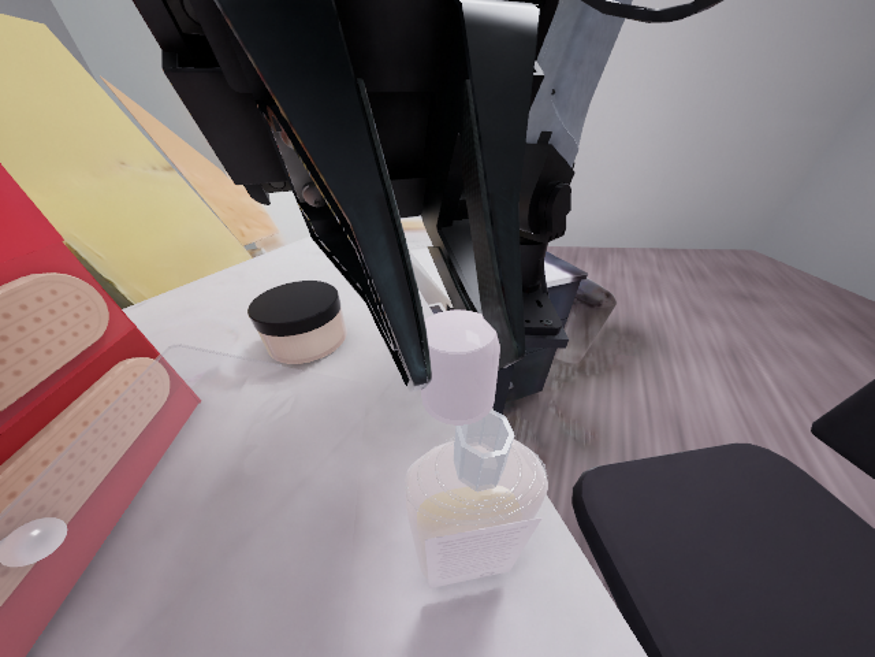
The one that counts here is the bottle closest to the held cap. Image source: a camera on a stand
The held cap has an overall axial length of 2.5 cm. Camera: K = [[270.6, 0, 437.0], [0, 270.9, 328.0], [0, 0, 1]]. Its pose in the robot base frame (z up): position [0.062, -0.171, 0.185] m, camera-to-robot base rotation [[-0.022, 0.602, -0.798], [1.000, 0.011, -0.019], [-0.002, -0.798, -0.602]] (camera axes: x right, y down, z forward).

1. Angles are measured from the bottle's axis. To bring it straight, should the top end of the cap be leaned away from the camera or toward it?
Lean it 4 degrees toward the camera.

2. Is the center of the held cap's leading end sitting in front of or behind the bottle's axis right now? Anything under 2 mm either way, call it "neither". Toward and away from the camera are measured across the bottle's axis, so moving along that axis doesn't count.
behind

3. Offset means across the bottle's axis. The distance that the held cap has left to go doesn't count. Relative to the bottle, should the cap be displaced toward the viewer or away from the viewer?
Toward the viewer

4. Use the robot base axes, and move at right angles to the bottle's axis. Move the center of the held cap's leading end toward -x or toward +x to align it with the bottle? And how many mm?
7 mm +x

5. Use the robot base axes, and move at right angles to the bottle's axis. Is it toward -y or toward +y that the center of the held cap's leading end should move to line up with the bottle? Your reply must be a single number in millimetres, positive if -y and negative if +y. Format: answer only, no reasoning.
-8

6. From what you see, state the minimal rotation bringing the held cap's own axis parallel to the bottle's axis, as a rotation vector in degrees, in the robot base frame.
[-3, 5, 0]

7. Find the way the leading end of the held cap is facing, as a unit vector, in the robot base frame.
[0.08, 0.05, -1.00]

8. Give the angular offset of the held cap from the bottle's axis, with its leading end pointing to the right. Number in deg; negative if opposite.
4

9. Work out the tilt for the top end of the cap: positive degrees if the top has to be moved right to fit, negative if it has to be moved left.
+4°

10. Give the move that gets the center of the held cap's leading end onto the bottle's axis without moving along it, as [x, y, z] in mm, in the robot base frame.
[6.7, 7.8, 0.0]

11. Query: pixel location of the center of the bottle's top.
(484,430)

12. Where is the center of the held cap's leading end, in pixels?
(457,395)

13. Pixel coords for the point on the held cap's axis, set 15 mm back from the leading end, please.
(457,354)

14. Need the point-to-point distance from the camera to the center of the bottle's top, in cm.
8.4 cm

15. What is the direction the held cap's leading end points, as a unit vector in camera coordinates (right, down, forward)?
[0.05, 0.84, 0.53]

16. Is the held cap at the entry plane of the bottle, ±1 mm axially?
no

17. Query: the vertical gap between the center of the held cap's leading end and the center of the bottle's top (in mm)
7

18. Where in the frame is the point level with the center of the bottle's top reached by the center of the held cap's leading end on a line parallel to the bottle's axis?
(456,410)
